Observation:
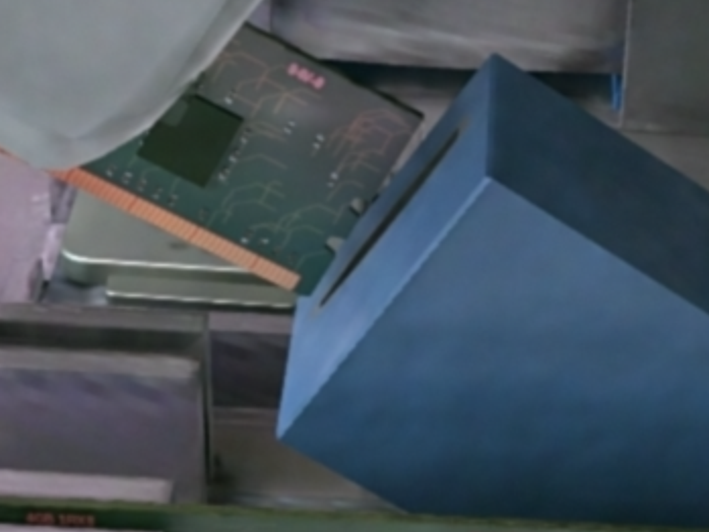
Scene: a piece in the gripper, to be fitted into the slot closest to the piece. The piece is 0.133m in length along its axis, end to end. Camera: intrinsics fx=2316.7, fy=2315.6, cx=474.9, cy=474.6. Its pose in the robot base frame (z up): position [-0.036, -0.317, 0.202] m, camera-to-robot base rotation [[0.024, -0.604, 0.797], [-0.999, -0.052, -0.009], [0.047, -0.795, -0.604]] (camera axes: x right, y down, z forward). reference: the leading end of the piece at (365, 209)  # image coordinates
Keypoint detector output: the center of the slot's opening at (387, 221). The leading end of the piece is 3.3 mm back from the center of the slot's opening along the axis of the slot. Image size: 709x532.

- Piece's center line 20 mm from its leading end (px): (222, 137)
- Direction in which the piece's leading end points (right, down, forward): [0.87, 0.41, 0.29]
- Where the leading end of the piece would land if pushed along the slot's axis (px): (386, 222)
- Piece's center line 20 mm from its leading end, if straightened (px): (229, 126)
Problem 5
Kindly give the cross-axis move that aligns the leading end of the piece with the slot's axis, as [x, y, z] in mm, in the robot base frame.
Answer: [0.0, 0.0, 0.1]
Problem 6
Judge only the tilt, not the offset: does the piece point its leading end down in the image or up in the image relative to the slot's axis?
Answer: Up
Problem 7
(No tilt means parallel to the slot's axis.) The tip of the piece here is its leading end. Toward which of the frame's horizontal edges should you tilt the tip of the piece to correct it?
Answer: Toward the bottom edge
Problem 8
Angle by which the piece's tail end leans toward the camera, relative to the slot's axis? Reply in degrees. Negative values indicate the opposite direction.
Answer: -2.3
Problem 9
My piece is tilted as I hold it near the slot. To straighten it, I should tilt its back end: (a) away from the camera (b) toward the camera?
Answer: b
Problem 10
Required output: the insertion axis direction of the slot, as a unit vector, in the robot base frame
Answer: [0.00, -0.84, -0.54]
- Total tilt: 5.2 degrees
